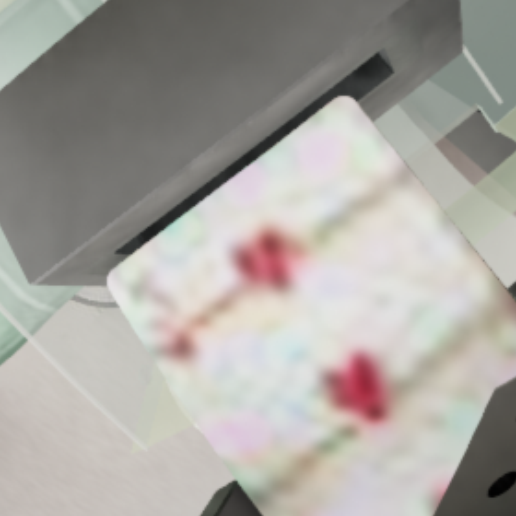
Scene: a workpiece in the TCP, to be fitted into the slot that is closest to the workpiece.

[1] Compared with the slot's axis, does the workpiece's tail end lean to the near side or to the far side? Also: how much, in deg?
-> 0°

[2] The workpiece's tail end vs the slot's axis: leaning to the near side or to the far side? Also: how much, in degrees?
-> 0°

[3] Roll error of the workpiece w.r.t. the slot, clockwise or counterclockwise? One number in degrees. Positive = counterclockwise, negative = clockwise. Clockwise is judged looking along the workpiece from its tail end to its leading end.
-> 1

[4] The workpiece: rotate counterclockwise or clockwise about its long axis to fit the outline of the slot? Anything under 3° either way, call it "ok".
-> ok

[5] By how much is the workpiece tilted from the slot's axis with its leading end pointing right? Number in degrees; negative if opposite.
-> -1

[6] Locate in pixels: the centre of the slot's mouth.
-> (257, 161)

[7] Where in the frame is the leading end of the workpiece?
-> (227, 190)

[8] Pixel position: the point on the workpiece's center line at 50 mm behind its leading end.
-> (388, 411)

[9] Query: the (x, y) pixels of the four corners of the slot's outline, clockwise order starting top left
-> (112, 253), (384, 47), (394, 72), (150, 256)

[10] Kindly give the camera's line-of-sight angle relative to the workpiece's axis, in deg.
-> 74°

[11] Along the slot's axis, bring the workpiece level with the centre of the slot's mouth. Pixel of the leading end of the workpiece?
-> (223, 184)
